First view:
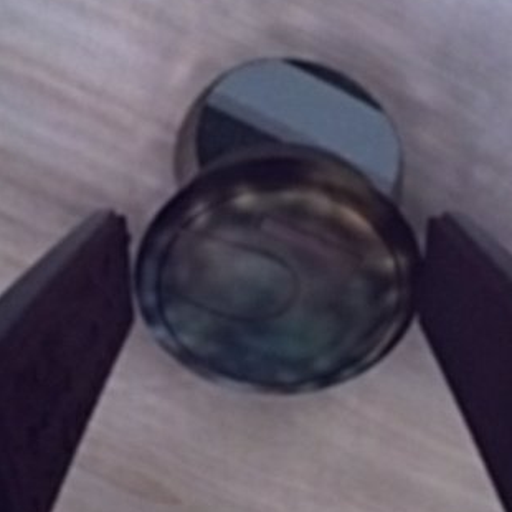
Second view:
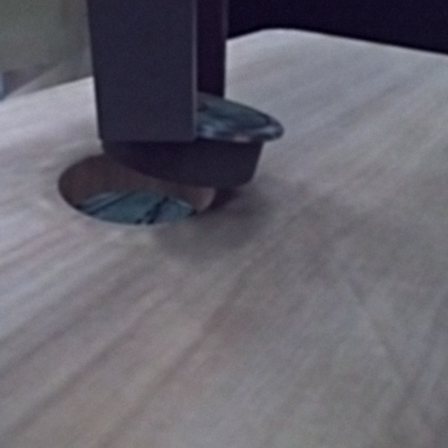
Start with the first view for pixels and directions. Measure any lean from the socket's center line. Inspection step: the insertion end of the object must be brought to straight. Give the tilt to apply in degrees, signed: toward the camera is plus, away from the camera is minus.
-3.1°

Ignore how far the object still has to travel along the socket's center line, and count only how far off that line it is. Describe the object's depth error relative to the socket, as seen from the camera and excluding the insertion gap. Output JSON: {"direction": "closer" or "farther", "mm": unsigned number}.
{"direction": "farther", "mm": 10}

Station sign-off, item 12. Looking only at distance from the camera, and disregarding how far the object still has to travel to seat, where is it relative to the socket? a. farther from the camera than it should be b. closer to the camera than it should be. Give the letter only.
a

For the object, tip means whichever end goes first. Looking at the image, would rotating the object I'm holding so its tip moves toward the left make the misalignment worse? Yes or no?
Yes

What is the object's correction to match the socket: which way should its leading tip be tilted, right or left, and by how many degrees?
Right, 10.8 degrees

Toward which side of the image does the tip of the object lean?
Left

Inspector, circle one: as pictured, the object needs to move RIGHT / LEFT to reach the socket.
Left

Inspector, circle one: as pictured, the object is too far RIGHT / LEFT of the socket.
Right
